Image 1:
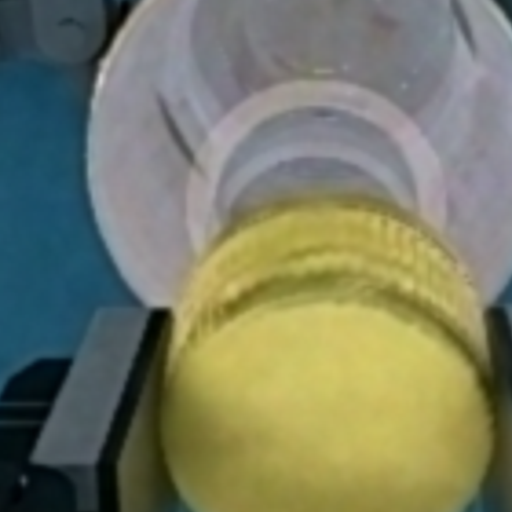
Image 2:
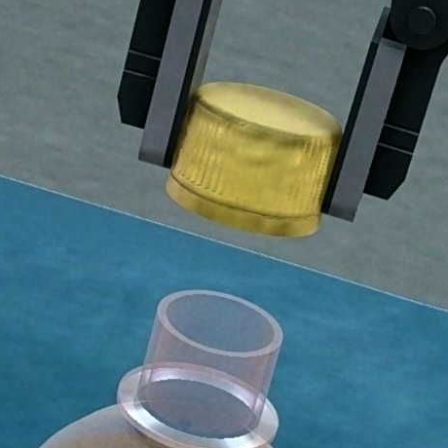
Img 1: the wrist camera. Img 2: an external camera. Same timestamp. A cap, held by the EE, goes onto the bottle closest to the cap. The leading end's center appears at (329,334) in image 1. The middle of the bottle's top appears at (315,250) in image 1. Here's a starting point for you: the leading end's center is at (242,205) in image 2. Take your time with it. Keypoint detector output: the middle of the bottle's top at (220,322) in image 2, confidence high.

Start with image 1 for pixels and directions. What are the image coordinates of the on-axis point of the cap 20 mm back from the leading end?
(329,435)
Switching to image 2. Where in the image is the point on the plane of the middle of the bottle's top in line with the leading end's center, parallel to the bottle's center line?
(212,315)
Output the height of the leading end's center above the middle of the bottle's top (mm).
24.8 mm
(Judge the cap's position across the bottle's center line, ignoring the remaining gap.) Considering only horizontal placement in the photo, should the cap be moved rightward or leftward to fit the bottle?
It should be moved rightward.
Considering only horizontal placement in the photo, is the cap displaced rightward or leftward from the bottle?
It's displaced leftward.
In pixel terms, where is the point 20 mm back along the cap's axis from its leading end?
(269,109)
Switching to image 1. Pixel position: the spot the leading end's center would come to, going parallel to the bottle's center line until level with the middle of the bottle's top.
(332,266)
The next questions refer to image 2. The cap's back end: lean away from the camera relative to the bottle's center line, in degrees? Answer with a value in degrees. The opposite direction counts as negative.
8
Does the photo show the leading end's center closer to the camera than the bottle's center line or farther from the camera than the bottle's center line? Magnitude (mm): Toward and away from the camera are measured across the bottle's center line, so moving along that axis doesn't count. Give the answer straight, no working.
farther, 2.0 mm
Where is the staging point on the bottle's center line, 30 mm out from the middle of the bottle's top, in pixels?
(257,189)
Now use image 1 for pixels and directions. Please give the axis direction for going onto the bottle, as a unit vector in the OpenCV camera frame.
[-0.03, -0.23, 0.97]
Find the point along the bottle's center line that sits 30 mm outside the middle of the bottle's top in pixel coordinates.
(308,331)
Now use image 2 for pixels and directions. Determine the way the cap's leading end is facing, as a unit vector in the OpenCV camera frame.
[-0.24, 0.92, 0.31]
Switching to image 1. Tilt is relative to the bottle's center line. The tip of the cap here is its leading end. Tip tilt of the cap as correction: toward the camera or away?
As correction, the tip should be tilted 8° away from the camera.
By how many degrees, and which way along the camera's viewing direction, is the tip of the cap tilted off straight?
8° toward the camera
